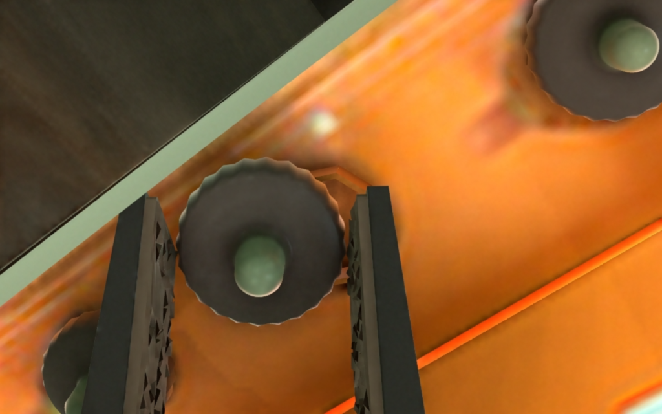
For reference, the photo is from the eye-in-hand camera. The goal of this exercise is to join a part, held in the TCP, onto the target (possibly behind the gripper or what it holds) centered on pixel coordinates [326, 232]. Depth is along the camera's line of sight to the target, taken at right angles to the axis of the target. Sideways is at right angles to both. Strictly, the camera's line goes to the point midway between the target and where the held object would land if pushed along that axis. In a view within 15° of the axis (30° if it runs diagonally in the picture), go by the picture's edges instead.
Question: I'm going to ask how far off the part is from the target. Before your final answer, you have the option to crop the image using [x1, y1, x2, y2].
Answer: [110, 60, 450, 400]
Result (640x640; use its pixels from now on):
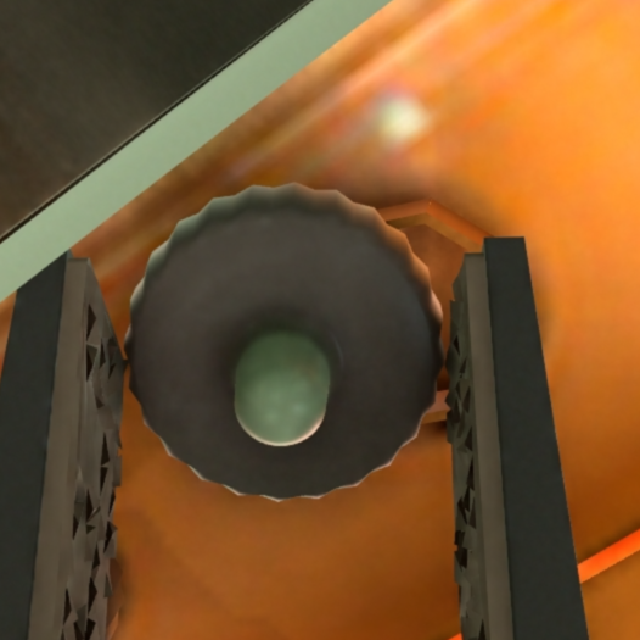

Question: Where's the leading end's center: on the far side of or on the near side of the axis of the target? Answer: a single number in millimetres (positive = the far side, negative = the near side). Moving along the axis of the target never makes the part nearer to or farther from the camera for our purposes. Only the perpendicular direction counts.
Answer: -1

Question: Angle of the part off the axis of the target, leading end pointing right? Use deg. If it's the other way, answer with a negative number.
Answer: -8

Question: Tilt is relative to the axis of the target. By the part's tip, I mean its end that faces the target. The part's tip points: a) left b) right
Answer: a

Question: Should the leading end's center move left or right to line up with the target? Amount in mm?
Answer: 13 mm right

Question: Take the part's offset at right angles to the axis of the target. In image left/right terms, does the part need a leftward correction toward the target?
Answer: No

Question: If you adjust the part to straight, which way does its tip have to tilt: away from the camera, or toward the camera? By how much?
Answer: Toward the camera, 5 degrees

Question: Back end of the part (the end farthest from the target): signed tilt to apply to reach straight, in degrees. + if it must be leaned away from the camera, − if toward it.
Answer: 5°

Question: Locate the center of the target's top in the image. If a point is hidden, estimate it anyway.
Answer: (408, 324)

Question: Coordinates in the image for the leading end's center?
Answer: (287, 331)

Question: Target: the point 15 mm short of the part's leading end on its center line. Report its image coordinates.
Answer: (282, 378)

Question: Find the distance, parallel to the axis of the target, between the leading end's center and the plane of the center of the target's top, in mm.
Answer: 19 mm

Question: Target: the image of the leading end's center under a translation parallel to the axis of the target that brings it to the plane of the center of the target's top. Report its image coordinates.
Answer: (315, 277)

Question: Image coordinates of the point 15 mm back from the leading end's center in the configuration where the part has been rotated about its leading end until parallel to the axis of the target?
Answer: (260, 383)
